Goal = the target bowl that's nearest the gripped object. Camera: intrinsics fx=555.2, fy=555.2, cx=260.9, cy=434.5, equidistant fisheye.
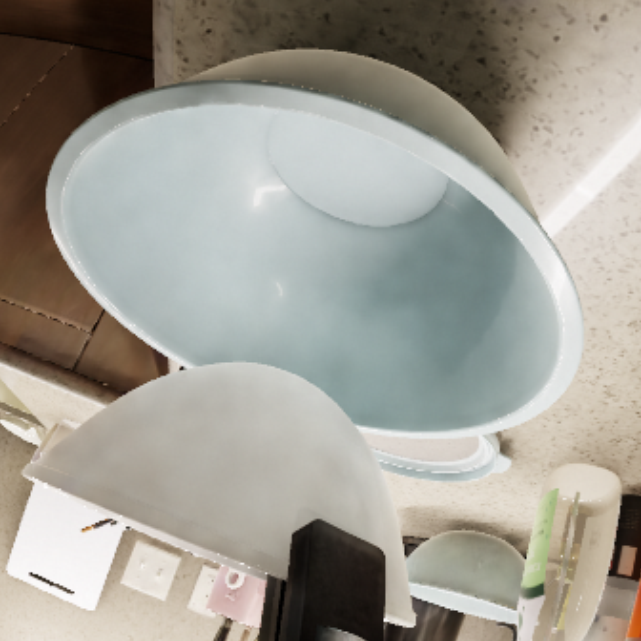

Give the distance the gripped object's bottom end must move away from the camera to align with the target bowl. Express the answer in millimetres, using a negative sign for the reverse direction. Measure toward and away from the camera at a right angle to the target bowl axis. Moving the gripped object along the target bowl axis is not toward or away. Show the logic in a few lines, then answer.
Leading end at (280, 386), target bowl at (297, 314)
Gap along the axis ≈ 22.2 mm
Pushed straight in, it lands at (301, 331)
Its miss has a component of 14.3 px further from the camera
Scale that way ≈ 1.35 px/mm
Offset = 14.3 / 1.35 = 10.6 mm
Answer: -10.6
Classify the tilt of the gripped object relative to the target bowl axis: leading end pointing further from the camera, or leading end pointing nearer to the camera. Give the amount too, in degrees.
nearer, 1°
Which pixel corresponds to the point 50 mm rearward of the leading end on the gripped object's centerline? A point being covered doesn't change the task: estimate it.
(226, 525)
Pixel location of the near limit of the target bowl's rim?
(363, 133)
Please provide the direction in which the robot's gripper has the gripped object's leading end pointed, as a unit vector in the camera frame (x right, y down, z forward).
[0.35, -0.90, 0.26]
